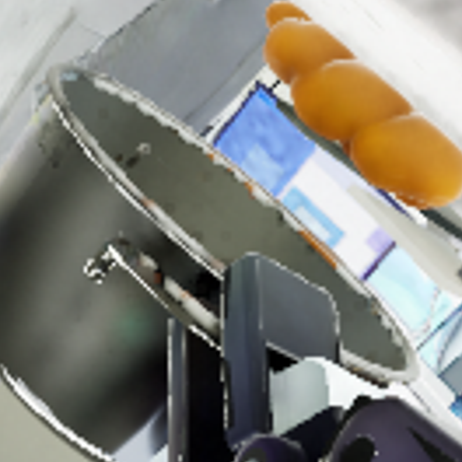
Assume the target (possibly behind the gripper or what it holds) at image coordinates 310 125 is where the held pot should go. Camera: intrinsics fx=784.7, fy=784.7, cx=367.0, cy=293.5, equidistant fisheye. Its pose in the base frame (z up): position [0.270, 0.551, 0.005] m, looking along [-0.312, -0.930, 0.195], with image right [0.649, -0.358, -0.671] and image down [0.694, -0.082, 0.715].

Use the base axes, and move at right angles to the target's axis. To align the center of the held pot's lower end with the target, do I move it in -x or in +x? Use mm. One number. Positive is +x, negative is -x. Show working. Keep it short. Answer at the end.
Move right ≈ -1.6 mm, along [0.87, -0.50, 0.00]
Move away from the camera ≈ 0.1 mm, along [-0.50, -0.87, 0.00]
x: -1.6 × 0.87 + 0.1 × -0.5 = -1.4 mm
So: -1.4
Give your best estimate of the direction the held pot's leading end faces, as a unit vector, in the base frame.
[-0.03, -0.04, -1.00]
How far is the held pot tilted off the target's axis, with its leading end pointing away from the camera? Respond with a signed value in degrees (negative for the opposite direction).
3
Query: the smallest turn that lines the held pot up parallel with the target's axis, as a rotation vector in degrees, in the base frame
[2, -2, 0]
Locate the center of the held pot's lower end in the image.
(243, 210)
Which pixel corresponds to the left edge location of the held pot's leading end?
(67, 60)
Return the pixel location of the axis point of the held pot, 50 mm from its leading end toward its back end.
(136, 341)
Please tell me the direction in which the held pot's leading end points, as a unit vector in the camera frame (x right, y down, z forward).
[0.66, -0.73, -0.15]
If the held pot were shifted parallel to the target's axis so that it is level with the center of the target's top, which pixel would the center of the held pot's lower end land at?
(315, 129)
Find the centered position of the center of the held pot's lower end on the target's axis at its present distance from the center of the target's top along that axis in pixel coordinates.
(239, 206)
